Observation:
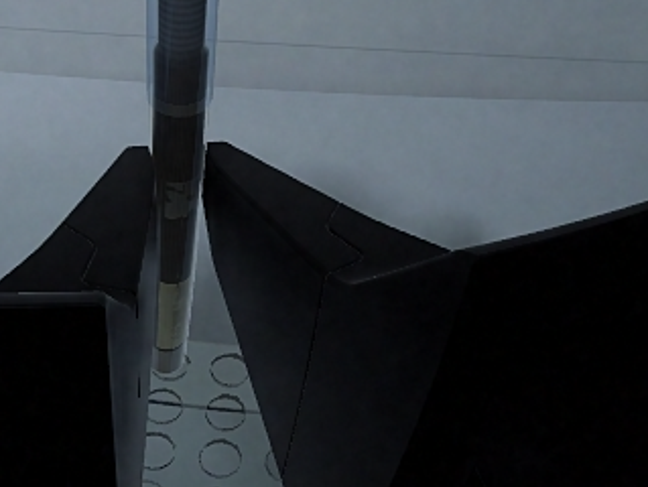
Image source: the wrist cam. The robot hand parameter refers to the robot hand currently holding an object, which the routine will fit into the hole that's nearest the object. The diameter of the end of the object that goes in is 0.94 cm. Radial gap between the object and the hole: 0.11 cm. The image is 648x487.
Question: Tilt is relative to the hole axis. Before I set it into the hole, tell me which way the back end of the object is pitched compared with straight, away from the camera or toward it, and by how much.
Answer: Toward the camera by 3.8°
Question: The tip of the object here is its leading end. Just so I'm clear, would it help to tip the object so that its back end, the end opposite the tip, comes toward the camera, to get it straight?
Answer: No
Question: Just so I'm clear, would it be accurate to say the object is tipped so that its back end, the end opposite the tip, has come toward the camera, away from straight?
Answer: Yes
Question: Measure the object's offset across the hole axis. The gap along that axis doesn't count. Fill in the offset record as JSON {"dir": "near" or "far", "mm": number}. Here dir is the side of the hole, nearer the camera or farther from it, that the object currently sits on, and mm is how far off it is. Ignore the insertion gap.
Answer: {"dir": "near", "mm": 4}
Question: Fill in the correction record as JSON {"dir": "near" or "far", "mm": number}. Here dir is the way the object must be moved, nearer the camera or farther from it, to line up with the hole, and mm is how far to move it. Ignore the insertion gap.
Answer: {"dir": "far", "mm": 4}
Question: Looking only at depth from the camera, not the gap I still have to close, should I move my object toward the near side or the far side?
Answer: Toward the far side.
